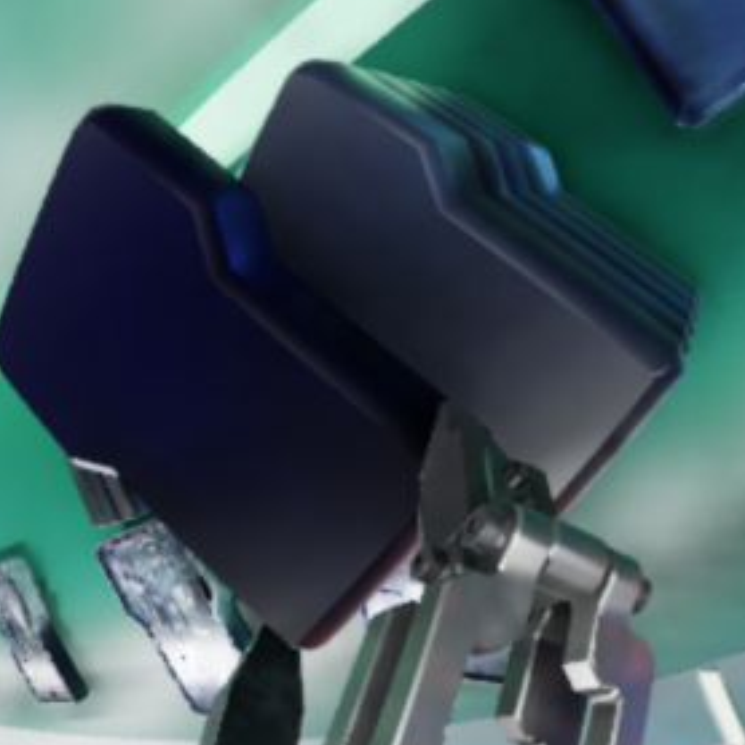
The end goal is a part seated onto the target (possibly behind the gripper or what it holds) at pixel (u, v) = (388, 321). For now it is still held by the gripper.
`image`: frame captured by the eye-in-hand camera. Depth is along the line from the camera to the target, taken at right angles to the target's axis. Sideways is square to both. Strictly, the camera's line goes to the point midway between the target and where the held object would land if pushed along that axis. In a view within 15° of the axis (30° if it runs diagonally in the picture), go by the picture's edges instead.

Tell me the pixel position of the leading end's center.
(220, 375)
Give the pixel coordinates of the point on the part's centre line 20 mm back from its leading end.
(175, 391)
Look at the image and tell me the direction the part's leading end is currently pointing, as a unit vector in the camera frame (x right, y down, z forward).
[0.45, -0.02, 0.89]
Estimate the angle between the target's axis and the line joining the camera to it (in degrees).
30°
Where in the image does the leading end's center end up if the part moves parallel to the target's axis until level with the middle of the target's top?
(275, 357)
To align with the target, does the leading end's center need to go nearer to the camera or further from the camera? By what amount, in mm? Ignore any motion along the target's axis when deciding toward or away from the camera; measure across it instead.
Nearer, 42.8 mm
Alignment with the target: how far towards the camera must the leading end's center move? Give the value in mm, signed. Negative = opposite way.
42.8
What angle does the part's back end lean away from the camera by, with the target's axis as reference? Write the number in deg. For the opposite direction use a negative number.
-5
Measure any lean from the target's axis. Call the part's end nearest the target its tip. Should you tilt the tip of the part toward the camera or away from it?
toward
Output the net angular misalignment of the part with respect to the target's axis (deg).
5°
